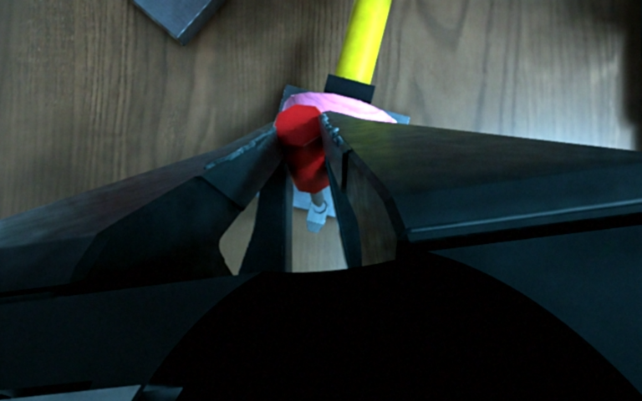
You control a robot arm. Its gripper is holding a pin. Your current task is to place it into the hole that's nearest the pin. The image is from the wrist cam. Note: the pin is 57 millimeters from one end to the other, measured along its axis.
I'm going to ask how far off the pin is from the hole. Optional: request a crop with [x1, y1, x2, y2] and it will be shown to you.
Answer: [280, 160, 380, 260]
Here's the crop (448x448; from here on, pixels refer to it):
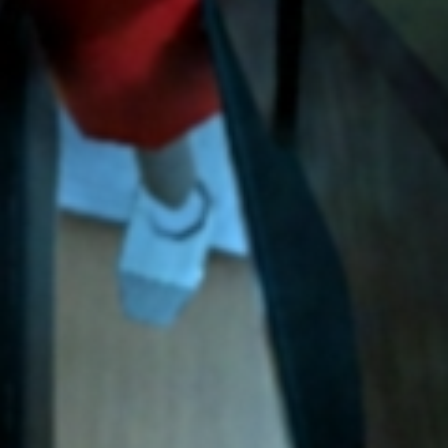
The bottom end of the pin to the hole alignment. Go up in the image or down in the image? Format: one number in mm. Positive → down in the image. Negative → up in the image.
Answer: -0.5
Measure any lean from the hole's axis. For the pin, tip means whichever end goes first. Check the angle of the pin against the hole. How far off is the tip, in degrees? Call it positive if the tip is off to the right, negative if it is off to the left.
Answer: +5°
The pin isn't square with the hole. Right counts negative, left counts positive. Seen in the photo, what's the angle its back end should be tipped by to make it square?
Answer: -5°
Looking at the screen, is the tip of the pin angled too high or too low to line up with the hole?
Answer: Too low
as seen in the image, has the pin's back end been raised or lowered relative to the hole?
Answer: it's been raised.
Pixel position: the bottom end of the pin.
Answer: (175, 200)
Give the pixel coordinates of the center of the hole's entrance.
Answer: (175, 204)
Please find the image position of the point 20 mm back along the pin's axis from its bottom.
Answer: (153, 110)
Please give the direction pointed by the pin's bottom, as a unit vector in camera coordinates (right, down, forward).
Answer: [0.09, 0.41, 0.91]
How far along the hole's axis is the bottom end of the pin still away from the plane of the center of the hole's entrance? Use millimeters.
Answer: Unclear when looking along the axis: roughly 34 to 52 mm. A look from the side would help.
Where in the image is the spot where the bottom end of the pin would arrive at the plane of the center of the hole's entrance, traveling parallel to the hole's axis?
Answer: (177, 207)
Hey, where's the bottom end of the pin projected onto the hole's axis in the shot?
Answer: (172, 196)
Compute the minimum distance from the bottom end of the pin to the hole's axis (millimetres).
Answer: 0.5
